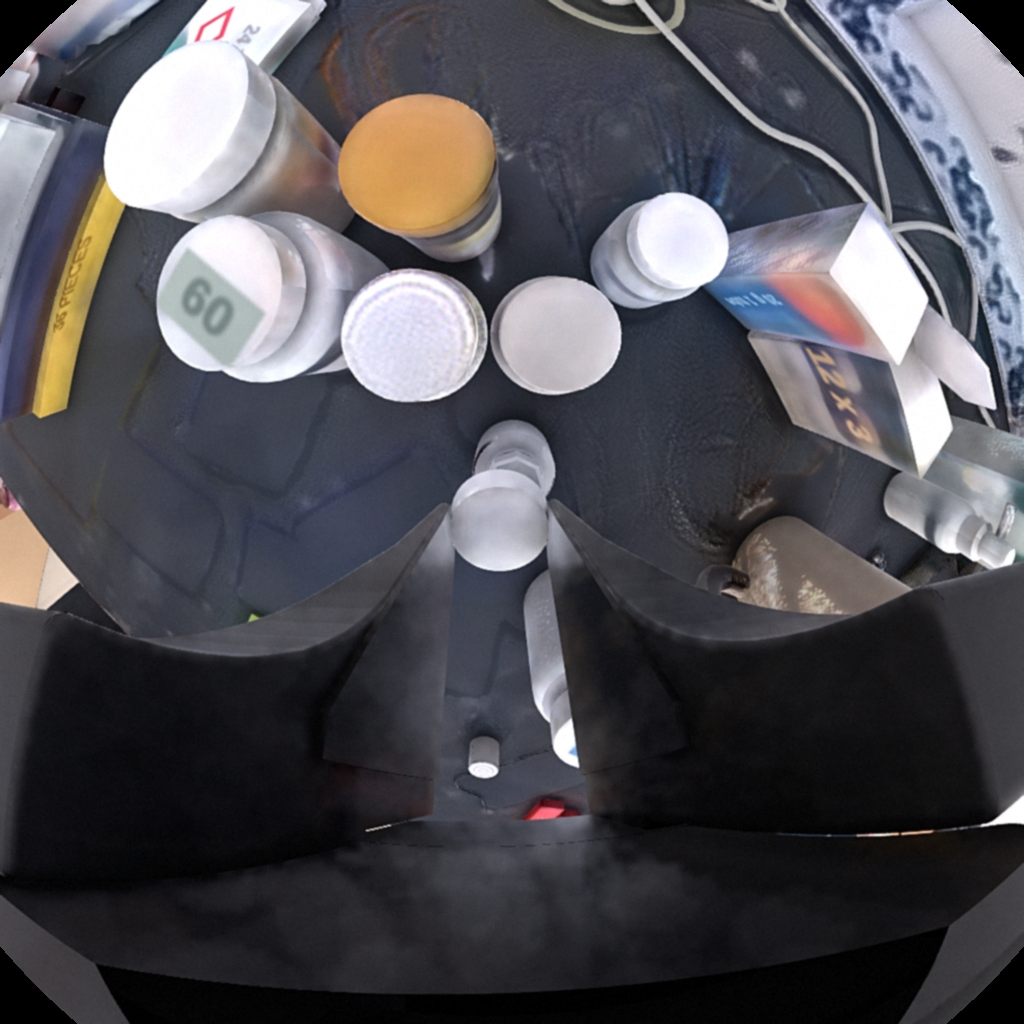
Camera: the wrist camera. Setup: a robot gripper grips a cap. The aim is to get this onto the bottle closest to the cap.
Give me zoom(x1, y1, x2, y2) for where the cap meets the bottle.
zoom(380, 400, 590, 610)
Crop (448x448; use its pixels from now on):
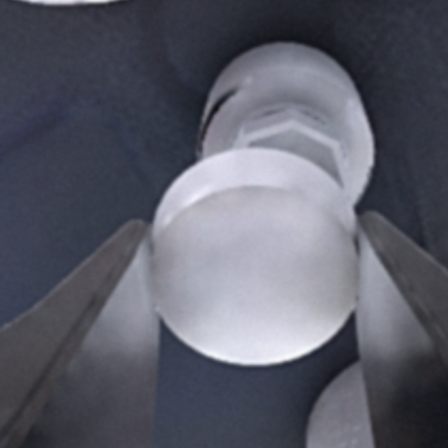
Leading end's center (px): (255, 236)
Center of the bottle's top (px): (287, 183)
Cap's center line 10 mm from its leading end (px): (255, 277)
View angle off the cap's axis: 31°
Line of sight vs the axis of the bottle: 20°
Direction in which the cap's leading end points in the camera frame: [-0.03, -0.51, 0.86]
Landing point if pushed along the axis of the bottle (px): (255, 155)
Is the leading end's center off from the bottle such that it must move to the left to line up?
No
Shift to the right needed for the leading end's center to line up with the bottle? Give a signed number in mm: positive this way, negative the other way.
+5.1
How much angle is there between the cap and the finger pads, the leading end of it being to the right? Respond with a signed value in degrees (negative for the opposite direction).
0
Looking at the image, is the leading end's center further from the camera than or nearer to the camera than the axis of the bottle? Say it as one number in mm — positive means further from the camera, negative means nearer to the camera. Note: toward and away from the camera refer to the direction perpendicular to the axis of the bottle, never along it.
-5.1
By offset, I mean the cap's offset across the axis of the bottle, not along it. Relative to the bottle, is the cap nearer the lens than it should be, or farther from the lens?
Nearer
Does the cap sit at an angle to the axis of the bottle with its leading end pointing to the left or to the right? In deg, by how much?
0°
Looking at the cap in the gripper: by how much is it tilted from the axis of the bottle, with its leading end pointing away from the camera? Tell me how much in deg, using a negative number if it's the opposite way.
-8
